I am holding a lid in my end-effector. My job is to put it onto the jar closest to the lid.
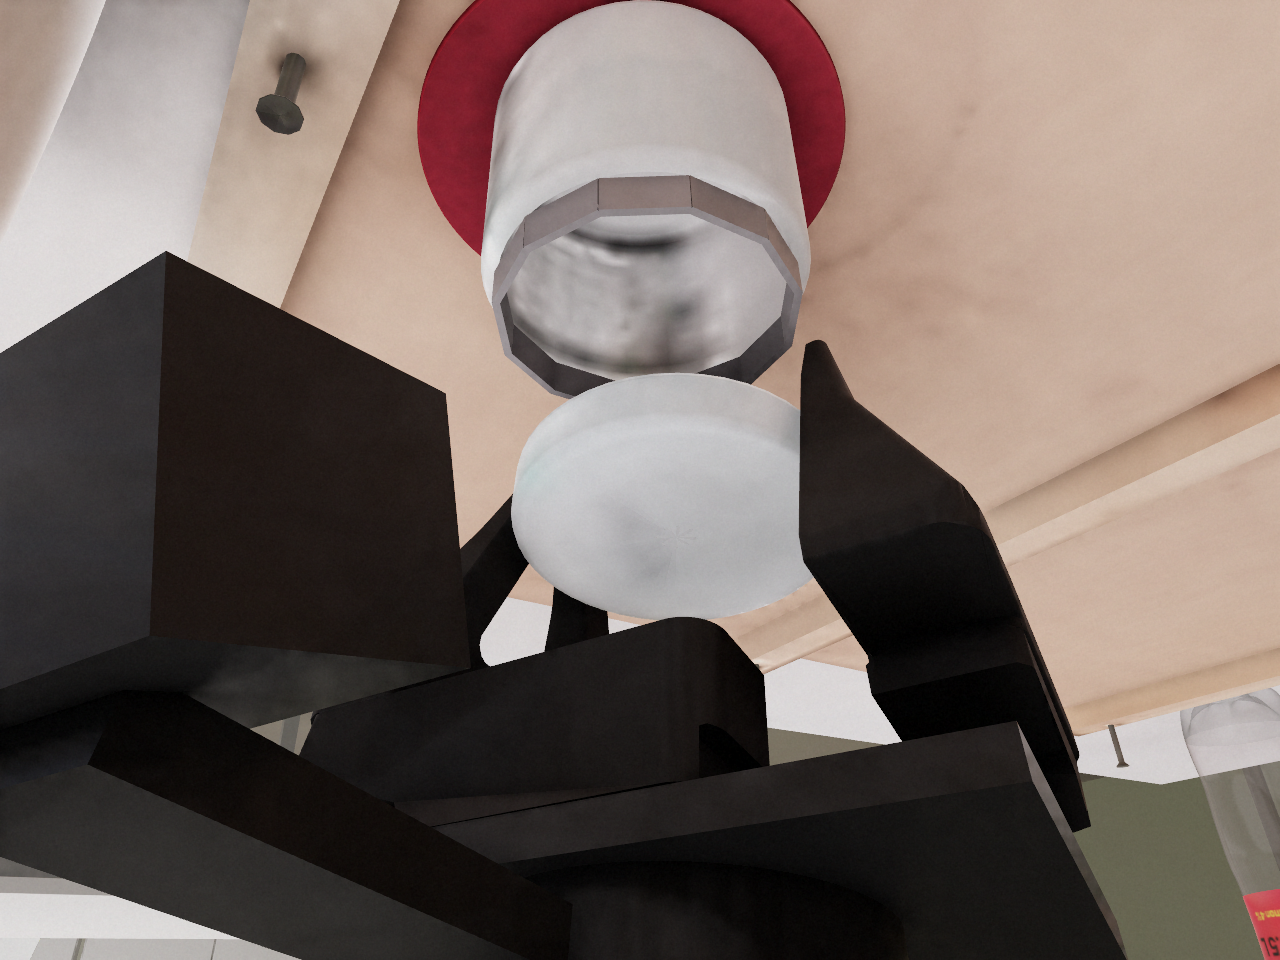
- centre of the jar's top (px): (647, 324)
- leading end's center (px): (676, 491)
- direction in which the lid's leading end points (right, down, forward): [0.03, -0.76, 0.65]
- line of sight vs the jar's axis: 49.1°
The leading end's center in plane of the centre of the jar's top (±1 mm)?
no
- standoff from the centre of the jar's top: 19.2 mm
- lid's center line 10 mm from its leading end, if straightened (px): (678, 538)
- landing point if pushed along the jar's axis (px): (672, 409)
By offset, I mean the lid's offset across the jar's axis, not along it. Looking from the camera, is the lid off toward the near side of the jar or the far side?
Far side
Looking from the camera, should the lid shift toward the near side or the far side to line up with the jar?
Near side
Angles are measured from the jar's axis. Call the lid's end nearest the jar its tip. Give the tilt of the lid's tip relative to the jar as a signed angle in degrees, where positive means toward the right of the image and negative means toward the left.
+2.6°
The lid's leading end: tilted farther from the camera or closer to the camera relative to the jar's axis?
farther
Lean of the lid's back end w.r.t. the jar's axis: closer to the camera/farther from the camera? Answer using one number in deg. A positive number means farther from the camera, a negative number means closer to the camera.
-10.2
